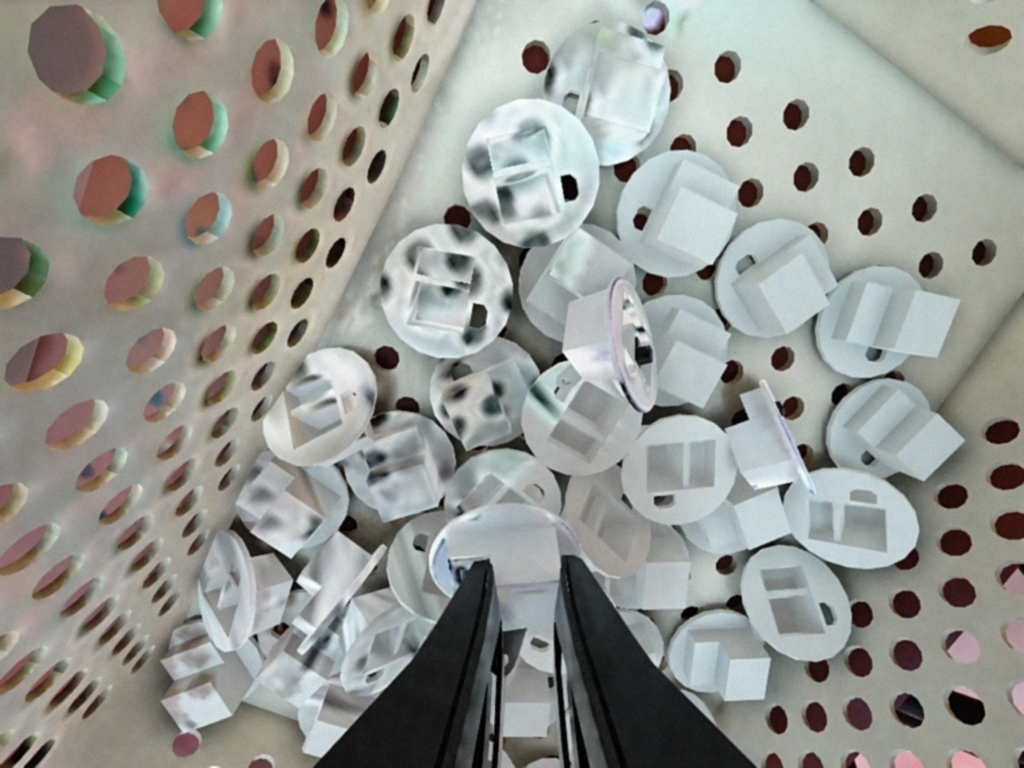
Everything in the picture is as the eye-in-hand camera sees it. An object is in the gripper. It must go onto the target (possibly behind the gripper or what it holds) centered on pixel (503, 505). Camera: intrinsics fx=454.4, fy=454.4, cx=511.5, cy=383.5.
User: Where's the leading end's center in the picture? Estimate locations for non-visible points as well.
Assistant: (504, 553)
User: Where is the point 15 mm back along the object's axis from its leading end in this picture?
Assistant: (508, 615)
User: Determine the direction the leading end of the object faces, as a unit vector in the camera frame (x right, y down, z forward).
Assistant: [-0.07, -0.48, 0.88]
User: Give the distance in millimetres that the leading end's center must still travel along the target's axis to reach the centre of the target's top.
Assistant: 26 mm
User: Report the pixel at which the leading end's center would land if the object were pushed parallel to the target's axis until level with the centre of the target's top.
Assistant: (500, 499)
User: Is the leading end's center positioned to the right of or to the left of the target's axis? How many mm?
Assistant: Left, 1 mm
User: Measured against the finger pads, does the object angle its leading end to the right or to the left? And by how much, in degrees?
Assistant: Left, 4 degrees
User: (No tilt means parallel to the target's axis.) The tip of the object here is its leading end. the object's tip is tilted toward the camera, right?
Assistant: yes
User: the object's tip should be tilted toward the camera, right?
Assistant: no
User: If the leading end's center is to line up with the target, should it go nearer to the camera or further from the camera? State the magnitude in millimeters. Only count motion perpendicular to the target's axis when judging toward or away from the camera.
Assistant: Further, 2 mm
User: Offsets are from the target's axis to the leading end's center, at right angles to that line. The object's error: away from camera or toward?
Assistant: Toward the camera.
